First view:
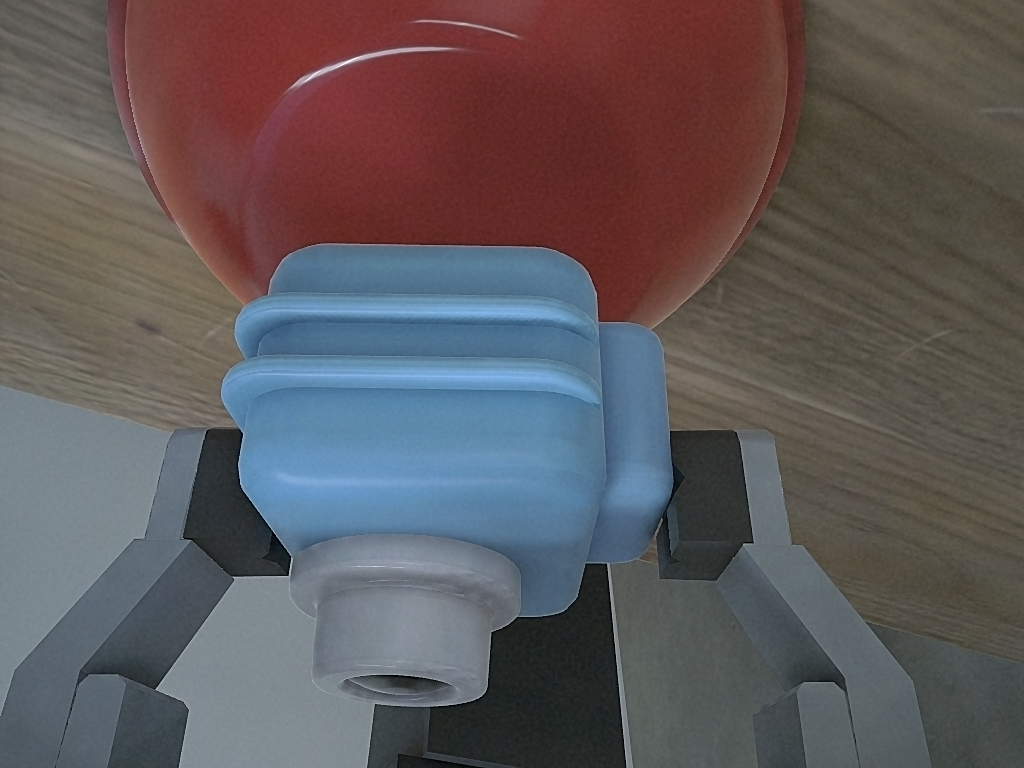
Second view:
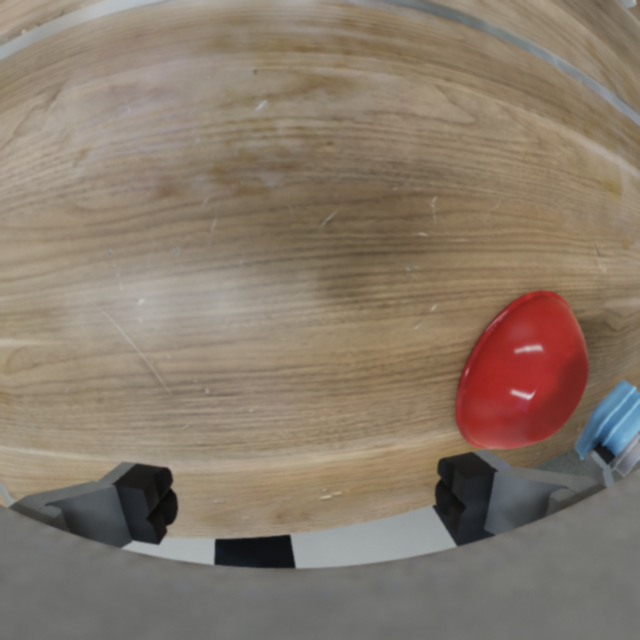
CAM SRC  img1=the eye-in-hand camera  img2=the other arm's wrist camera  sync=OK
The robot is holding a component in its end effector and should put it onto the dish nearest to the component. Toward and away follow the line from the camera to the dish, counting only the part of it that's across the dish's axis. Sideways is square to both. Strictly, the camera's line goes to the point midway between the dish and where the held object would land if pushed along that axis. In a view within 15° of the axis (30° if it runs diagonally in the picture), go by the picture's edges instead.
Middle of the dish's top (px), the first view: (449, 243)
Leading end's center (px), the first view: (447, 354)
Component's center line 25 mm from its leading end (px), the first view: (438, 496)
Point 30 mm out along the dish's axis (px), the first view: (440, 340)
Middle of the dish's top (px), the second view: (560, 398)
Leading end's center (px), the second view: (597, 414)
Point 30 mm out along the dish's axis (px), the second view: (584, 415)
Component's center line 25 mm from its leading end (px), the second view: (618, 435)
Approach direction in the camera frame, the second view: [-0.19, -0.29, 0.94]
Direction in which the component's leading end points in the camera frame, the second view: [-0.28, -0.50, 0.82]
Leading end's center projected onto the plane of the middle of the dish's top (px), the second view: (562, 390)
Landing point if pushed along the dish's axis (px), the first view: (458, 211)

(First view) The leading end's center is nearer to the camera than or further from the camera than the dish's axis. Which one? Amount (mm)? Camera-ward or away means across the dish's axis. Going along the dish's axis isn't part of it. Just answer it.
8.0 mm nearer

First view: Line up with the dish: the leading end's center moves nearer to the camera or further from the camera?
Further

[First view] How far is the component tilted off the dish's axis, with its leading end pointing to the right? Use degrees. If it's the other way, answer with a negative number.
-1

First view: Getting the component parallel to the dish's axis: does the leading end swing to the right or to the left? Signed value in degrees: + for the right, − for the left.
+1

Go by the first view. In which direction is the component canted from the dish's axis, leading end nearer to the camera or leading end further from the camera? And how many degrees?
15° nearer

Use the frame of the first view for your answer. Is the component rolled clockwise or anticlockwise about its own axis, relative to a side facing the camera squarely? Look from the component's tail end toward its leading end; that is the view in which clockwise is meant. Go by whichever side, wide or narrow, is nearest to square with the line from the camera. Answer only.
Anticlockwise

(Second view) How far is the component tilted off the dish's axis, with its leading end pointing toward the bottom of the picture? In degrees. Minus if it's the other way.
-9

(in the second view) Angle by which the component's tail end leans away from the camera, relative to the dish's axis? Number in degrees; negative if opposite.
+11

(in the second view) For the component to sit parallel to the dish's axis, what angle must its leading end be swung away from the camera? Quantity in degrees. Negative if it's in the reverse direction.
+11
